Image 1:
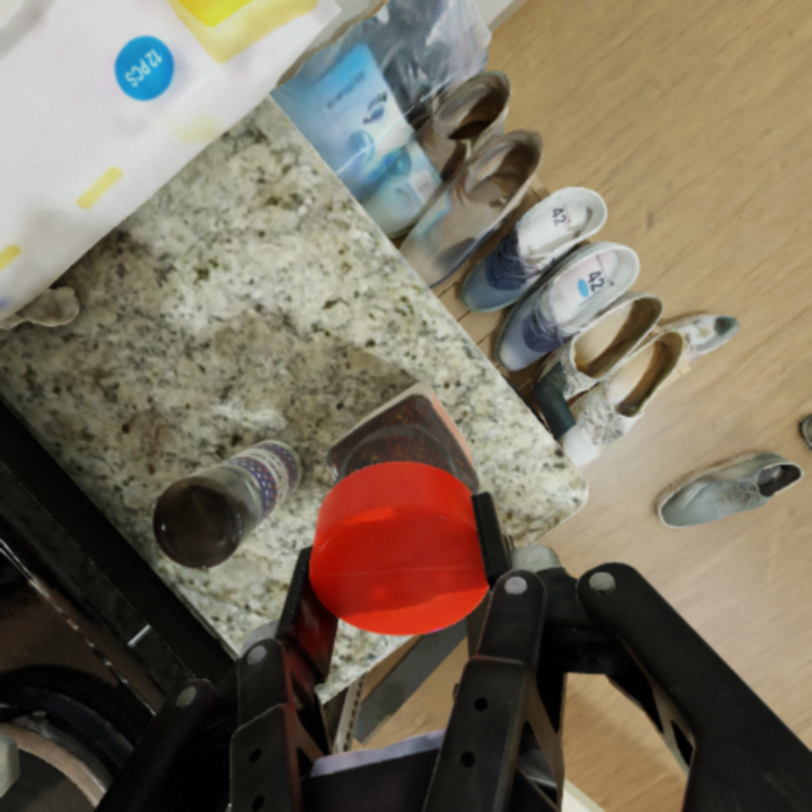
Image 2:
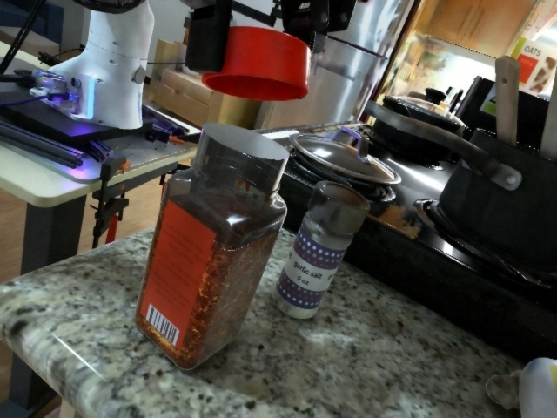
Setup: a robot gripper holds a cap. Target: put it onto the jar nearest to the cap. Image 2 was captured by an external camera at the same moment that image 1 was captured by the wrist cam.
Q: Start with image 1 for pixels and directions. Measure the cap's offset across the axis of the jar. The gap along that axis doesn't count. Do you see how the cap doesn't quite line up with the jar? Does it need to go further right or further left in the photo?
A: It needs to go further left.

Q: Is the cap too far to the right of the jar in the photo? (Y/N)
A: Y

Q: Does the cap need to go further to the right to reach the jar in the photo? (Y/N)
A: N

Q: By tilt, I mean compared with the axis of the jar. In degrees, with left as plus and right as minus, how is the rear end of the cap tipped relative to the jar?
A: -9°

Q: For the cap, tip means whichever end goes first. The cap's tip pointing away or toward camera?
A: toward
